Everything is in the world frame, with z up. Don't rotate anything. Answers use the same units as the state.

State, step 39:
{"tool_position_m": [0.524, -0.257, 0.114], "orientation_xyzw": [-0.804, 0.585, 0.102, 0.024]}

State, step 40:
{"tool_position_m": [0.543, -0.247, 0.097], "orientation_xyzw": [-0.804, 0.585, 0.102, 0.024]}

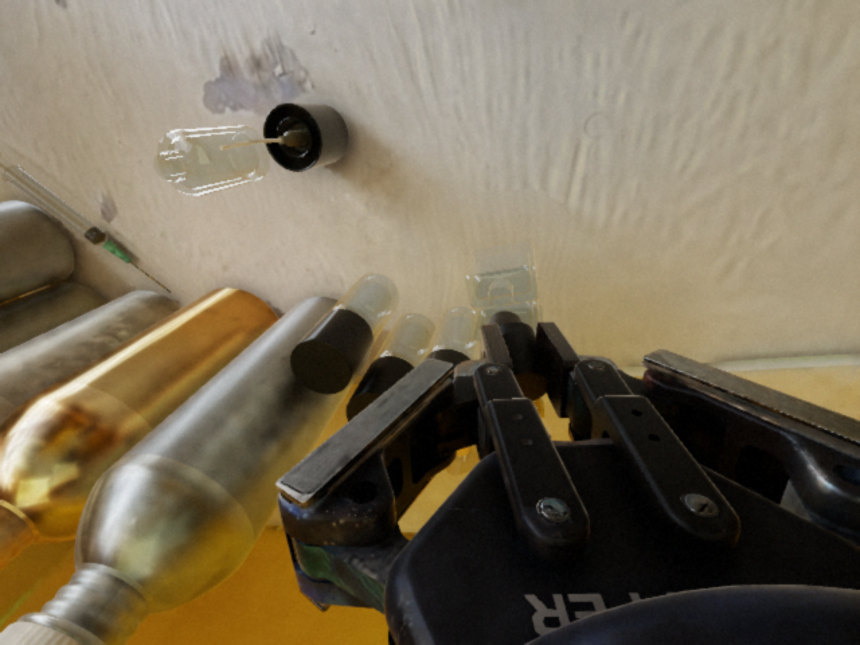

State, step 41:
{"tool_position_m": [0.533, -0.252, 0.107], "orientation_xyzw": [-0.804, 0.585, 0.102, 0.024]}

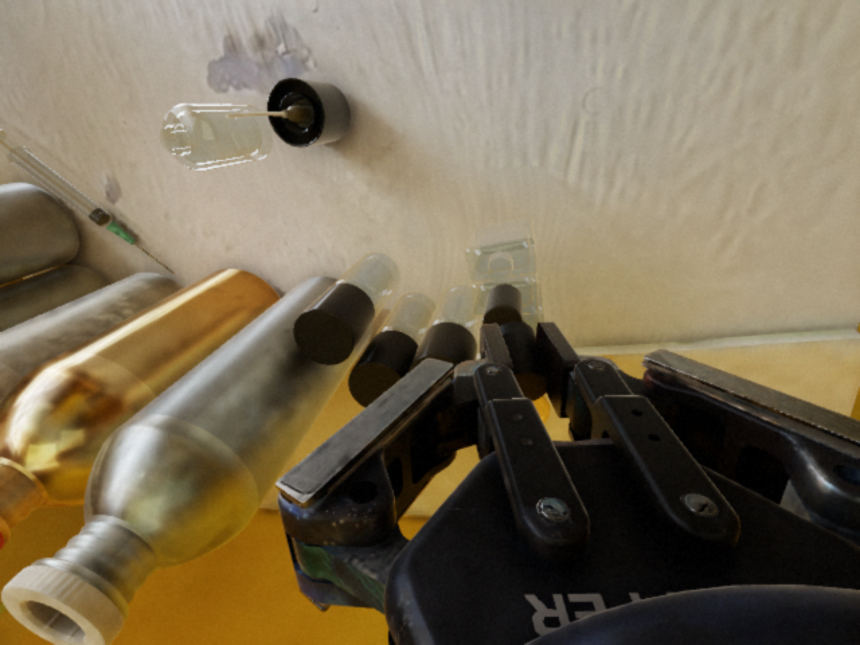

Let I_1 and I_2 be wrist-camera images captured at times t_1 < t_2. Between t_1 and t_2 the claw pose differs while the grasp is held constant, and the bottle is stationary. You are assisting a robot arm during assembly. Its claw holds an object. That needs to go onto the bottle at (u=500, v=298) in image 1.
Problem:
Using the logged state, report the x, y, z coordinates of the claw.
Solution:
[0.533, -0.252, 0.107]
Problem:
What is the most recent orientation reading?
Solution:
[-0.804, 0.585, 0.102, 0.024]
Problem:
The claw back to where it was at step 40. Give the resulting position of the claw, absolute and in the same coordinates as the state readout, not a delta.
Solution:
[0.543, -0.247, 0.097]
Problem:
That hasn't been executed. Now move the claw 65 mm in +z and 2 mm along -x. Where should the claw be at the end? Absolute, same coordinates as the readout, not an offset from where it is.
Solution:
[0.531, -0.252, 0.172]
